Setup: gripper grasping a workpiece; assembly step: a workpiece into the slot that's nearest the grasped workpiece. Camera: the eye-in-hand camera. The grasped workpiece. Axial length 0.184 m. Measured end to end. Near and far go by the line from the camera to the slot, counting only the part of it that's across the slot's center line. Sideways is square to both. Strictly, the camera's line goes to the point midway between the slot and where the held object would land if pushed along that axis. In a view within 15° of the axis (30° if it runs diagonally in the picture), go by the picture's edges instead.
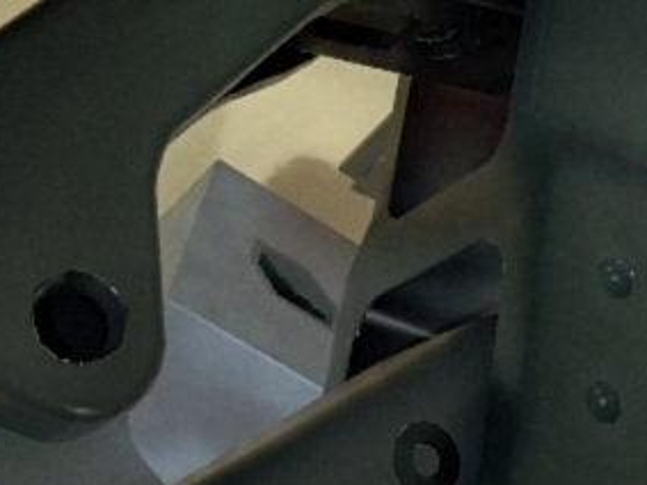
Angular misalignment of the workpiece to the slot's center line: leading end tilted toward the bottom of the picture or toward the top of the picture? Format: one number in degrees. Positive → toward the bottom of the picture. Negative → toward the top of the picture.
0

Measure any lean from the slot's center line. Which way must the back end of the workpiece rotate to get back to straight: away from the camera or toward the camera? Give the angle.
Away from the camera, 9°
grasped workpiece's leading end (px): x=361, y=186
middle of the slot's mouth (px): x=296, y=286
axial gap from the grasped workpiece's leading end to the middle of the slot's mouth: 22 mm
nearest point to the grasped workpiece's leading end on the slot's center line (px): x=376, y=217
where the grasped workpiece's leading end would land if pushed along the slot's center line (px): x=283, y=256
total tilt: 9 deg
